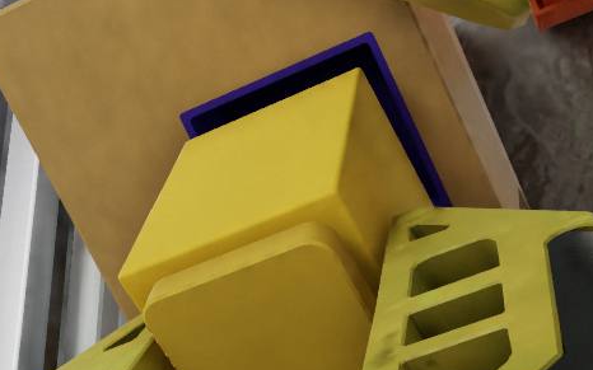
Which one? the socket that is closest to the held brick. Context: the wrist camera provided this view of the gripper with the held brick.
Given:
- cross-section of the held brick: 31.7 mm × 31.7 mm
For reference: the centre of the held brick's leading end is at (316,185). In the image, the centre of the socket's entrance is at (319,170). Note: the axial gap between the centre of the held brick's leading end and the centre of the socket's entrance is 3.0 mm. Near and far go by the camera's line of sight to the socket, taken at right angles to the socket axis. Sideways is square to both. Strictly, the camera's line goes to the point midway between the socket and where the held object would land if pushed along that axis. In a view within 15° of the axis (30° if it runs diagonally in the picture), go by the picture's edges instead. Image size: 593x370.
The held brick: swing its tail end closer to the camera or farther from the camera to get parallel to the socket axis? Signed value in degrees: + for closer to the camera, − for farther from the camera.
7
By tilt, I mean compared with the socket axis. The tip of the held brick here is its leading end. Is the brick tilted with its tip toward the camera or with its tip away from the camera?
It's tilted 7° with its tip toward the camera.
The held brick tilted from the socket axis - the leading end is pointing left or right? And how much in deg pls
6 deg left
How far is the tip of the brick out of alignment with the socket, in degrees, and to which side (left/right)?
6 degrees, left
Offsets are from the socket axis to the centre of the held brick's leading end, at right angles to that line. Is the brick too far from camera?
Yes
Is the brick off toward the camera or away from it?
away
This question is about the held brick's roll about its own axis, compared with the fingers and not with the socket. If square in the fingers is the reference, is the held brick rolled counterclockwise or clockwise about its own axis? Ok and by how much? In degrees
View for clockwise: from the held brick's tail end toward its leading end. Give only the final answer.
1 deg counterclockwise
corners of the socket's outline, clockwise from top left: (188,119), (367,41), (450,221), (274,287)
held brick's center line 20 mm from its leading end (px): (300,253)
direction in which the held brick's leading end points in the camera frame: [0.10, -0.43, 0.90]
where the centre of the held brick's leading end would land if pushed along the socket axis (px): (319,179)
